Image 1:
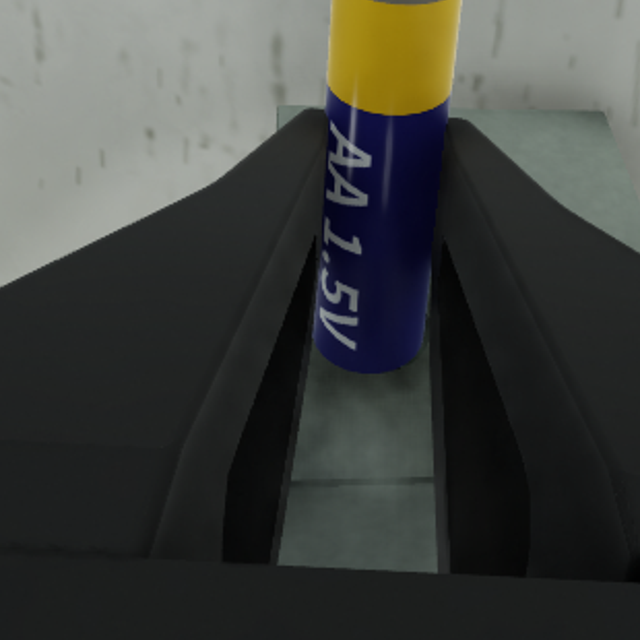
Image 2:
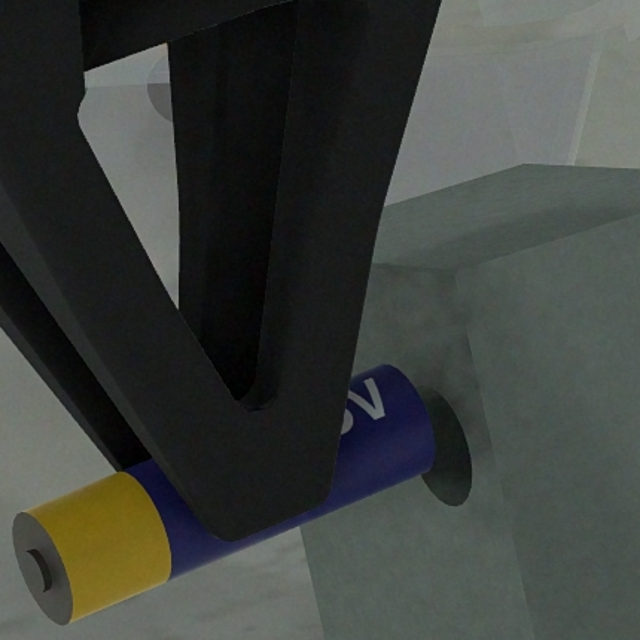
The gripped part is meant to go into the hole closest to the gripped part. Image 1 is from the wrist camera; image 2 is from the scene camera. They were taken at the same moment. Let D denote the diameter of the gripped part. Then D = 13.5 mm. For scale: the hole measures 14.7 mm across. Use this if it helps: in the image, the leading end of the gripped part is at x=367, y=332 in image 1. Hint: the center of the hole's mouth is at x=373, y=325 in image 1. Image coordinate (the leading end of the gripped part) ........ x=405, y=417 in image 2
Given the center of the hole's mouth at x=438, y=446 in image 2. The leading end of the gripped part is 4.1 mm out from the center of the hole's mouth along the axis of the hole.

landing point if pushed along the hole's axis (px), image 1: x=365, y=356
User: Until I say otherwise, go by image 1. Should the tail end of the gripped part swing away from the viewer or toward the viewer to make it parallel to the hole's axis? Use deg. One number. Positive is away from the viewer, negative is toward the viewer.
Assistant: -4
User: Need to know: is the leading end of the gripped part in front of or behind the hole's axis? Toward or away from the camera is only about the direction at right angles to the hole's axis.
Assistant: in front
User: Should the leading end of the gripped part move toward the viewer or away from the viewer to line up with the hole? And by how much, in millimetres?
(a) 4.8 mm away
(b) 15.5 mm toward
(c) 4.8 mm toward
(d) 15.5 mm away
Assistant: a
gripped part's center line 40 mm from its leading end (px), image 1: x=392, y=45
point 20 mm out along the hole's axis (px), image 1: x=384, y=205
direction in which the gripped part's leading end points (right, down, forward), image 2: [0.84, -0.33, 0.42]
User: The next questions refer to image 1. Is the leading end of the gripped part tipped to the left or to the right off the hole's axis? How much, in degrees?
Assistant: 0 degrees
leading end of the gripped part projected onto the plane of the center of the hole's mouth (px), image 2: x=434, y=408
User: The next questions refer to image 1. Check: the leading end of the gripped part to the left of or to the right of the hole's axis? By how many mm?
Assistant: left, 0.6 mm
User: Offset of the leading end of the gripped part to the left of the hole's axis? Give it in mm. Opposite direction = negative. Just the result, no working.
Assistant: 0.6
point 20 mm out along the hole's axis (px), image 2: x=290, y=495
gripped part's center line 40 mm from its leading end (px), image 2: x=107, y=541
